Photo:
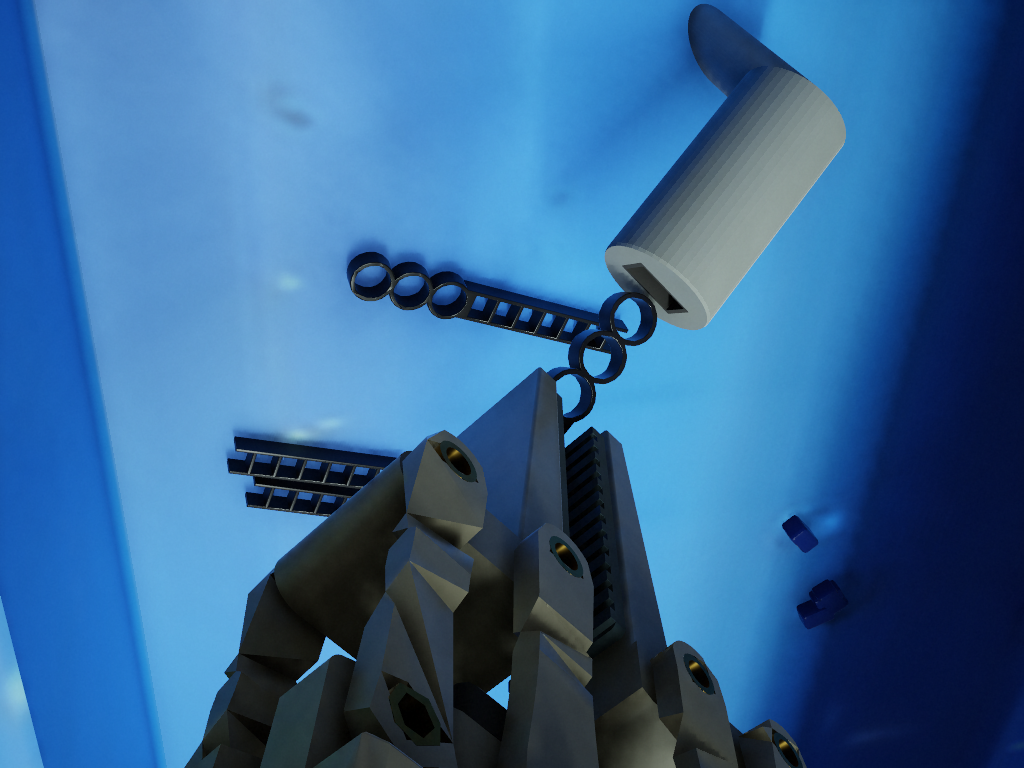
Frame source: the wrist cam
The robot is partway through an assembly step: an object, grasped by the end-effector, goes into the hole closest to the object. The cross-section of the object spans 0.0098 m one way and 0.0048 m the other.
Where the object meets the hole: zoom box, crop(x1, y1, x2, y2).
crop(540, 220, 730, 410)
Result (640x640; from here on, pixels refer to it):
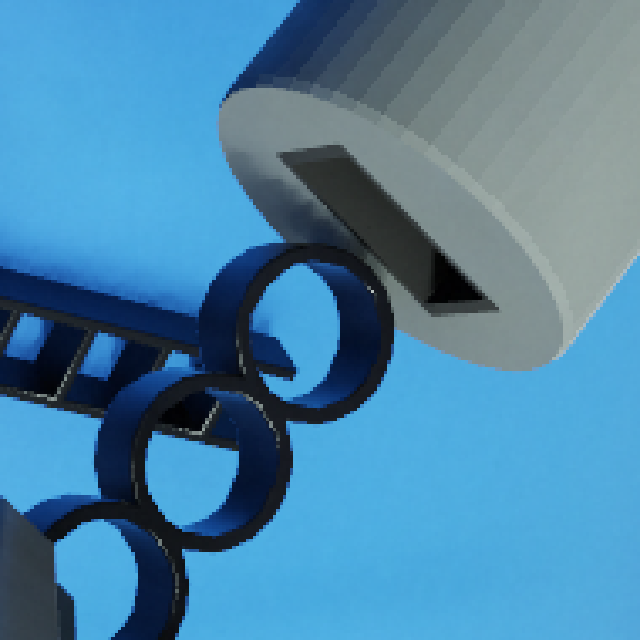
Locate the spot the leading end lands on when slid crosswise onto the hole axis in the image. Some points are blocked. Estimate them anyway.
(378,243)
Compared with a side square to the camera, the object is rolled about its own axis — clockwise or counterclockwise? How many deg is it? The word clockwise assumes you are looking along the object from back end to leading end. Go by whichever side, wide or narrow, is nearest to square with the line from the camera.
clockwise, 23°
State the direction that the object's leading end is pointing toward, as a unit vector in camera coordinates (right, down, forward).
[0.63, -0.76, 0.17]
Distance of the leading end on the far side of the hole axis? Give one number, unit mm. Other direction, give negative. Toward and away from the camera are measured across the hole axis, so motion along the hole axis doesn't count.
5.0
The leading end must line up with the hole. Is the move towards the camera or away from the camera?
towards
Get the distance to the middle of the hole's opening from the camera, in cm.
21.6 cm
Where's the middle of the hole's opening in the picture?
(387,231)
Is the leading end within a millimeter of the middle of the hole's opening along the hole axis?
yes
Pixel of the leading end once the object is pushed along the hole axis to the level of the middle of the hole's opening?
(359,254)
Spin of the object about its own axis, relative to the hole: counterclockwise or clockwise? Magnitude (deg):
clockwise, 2°
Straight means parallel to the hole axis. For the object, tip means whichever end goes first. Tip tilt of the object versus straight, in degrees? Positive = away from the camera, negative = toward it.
-4°
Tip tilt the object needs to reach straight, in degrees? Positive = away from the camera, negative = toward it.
+4°
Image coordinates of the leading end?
(350,265)
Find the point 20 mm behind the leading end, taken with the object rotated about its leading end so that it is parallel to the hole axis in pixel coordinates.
(134,543)
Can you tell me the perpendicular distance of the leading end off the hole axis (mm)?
5.0 mm
